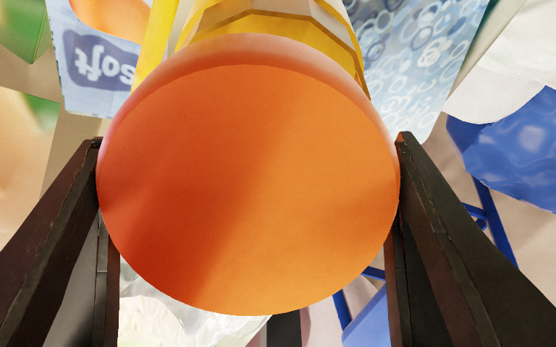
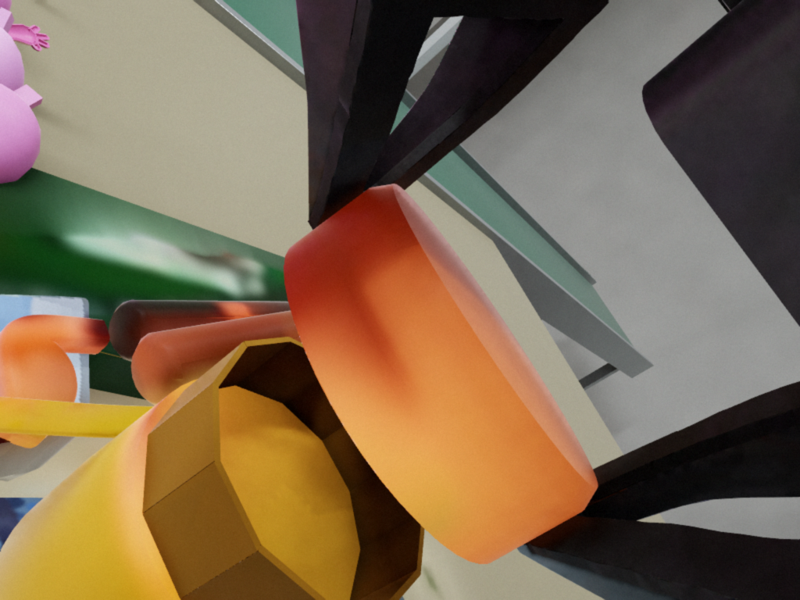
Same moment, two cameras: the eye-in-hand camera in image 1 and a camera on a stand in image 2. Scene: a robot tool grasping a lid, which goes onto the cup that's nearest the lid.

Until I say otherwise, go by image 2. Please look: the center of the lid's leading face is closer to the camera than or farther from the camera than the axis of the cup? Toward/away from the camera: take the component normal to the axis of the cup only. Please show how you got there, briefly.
Image 2: leading end at [397, 390], cup at [333, 458]
Image 1: leading end at [252, 164], cup at [268, 111]
Let g be the gap along the axis, d the offset away from image 2's camera, and s the offset downward in image 2
s ≈ -4.3 mm
In image 2 it looks 17.5 mm out along the axis: 0.82 g + 0.57 d + 0.01 s = 17.5
In image 1 it looks 14.2 mm out along the axis: 0.49 g - 0.87 d + 0.01 s = 14.2
Solving: g = 23.6 mm, d = -3.1 mm
Answer: Closer
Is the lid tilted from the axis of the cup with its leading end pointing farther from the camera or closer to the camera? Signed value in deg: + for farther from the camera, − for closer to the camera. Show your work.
If it were straight, the lid would be seen about 64° from end-on
It's seen about 74° from end-on
Its rear end leans 74 - 64 = 10° farther from the camera, so its leading end points closer to the camera
Answer: -10
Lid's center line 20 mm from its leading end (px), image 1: [250, 203]
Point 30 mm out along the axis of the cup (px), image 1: [268, 170]
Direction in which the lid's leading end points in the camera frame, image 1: [-0.04, -0.47, 0.88]
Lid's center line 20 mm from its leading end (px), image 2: [481, 336]
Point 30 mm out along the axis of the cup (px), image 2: [439, 388]
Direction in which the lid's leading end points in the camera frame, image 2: [-0.81, 0.55, 0.19]
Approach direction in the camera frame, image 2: [-0.75, 0.56, 0.35]
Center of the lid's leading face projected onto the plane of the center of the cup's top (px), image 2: [315, 445]
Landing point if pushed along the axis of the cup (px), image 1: [254, 120]
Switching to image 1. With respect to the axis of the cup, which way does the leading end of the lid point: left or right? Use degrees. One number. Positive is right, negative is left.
-1
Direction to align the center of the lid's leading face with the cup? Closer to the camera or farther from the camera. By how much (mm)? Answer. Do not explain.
Closer, 3.2 mm
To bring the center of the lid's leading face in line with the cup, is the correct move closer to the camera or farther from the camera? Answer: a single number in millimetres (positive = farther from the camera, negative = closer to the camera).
-3.2
